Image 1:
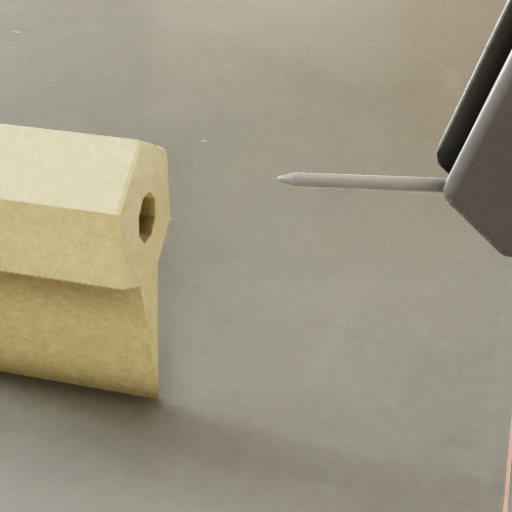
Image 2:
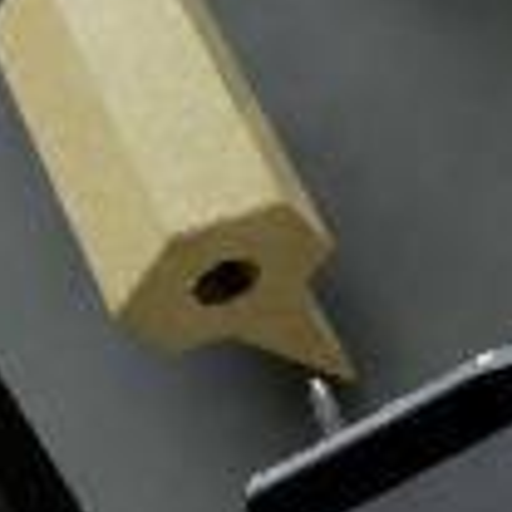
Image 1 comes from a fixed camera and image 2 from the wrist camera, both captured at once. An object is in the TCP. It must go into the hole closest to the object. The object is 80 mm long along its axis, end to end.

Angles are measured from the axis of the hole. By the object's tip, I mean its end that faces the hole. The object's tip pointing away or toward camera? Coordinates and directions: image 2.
away
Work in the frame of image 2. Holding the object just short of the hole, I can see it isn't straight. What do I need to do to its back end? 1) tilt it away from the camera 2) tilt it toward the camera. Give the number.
1
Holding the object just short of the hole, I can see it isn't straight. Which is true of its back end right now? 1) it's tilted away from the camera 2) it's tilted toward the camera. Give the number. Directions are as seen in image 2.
2
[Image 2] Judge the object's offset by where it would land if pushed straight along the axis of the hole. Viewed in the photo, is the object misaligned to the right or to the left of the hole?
Right
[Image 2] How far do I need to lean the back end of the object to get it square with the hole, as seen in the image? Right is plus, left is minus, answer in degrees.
2°
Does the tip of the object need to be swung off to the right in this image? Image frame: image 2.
No.
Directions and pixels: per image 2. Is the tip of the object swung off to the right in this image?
Yes.
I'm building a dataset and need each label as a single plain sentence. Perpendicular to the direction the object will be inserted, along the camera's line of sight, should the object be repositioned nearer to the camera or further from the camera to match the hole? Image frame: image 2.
It should be repositioned further from the camera.
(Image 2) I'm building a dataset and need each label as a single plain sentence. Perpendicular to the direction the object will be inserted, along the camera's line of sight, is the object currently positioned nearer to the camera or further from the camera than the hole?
It is positioned nearer to the camera.
